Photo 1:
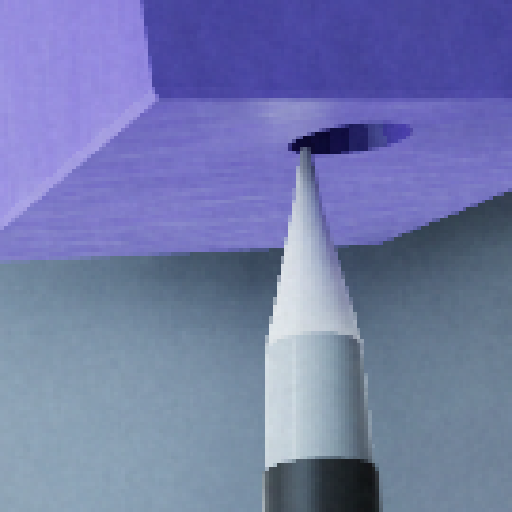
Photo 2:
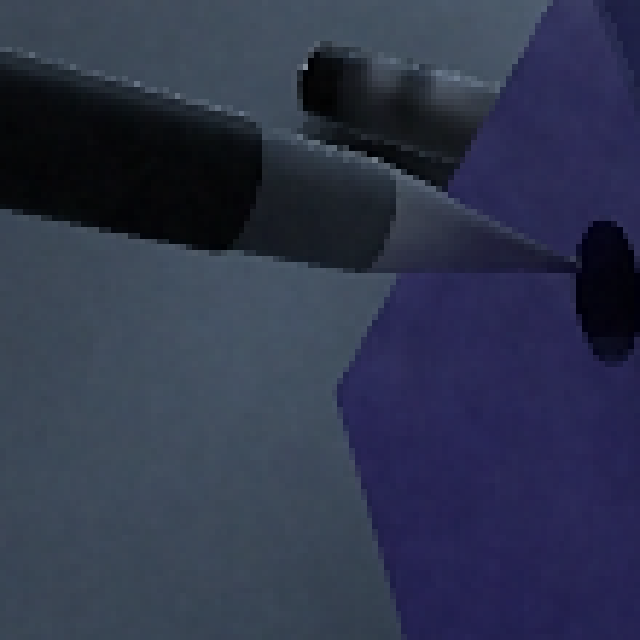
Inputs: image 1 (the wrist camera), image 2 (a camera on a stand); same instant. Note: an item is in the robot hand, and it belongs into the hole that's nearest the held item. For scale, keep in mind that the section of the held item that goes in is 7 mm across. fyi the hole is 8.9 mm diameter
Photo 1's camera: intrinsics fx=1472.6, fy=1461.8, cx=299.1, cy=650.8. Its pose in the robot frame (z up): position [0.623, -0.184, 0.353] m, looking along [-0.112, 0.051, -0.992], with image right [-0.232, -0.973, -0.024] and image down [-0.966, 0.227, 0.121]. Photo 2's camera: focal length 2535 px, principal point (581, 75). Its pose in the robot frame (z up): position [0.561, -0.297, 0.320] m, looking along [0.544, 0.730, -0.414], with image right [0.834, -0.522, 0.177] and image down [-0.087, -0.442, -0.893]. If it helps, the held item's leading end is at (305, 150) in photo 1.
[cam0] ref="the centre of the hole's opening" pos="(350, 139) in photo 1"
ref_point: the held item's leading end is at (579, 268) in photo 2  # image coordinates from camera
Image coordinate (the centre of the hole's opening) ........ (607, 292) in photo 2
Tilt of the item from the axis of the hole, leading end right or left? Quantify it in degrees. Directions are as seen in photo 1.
right, 4°

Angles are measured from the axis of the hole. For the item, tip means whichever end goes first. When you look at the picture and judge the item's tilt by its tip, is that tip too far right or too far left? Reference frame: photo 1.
The tip is too far right.

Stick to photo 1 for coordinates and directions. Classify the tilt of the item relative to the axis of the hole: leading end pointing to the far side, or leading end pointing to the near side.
far side

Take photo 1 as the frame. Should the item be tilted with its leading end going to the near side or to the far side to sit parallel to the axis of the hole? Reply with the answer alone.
near side
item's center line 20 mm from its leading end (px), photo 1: (317, 418)
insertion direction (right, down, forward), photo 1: [-0.12, -0.99, -0.12]
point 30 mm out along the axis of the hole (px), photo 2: (130, 332)
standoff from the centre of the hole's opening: 0.03 cm
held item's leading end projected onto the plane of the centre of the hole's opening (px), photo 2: (583, 268)
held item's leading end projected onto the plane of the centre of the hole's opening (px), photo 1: (304, 146)
